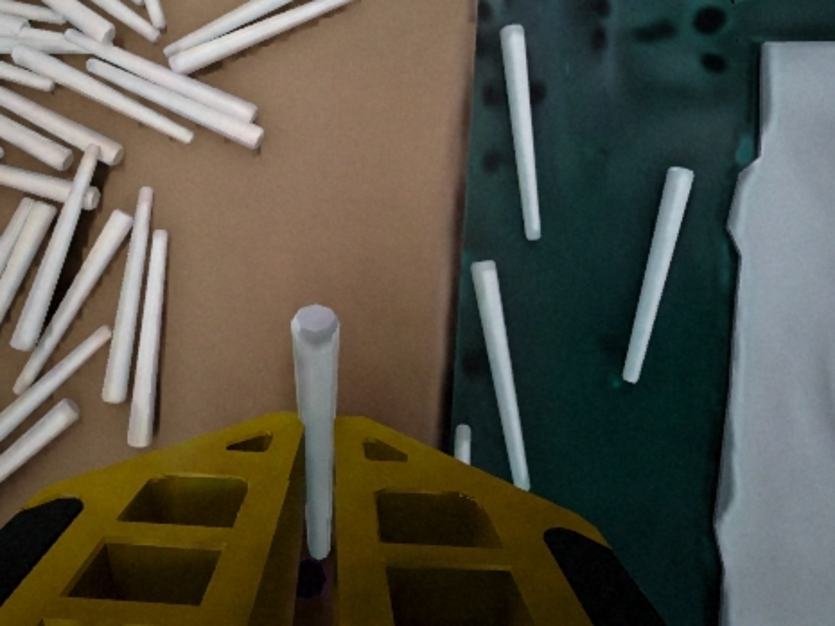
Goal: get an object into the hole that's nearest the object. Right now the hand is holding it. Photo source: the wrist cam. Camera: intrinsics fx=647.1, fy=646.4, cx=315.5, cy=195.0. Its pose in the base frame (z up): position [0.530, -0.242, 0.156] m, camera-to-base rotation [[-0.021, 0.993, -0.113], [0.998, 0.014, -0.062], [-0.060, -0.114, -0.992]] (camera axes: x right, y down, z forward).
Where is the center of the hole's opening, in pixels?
(306, 578)
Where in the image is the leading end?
(319, 551)
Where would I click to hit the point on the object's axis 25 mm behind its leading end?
(317, 455)
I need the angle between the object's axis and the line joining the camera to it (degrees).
29 deg
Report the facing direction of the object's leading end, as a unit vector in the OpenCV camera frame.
[0.01, 0.84, 0.54]
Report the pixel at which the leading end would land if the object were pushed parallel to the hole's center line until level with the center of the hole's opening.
(319, 555)
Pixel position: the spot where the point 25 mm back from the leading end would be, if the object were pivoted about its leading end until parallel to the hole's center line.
(316, 442)
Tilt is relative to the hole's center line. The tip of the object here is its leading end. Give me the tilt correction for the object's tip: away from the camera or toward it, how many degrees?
Toward the camera, 5°
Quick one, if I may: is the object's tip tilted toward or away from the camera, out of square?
Away
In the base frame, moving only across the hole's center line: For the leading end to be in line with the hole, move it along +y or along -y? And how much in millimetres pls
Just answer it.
-y, 1.8 mm
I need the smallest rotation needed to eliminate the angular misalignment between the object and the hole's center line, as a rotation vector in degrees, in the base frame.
[0, -5, 1]
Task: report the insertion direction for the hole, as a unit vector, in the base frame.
[0.83, 0.00, -0.56]
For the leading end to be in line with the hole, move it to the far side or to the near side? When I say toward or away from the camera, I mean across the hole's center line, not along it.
near side
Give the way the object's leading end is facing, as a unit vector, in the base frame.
[0.78, -0.01, -0.63]
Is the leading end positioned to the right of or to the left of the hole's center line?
right
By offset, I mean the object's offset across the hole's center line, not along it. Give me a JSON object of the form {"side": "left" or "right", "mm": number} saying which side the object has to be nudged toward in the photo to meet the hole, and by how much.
{"side": "left", "mm": 2.2}
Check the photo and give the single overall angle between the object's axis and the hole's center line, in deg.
5 deg
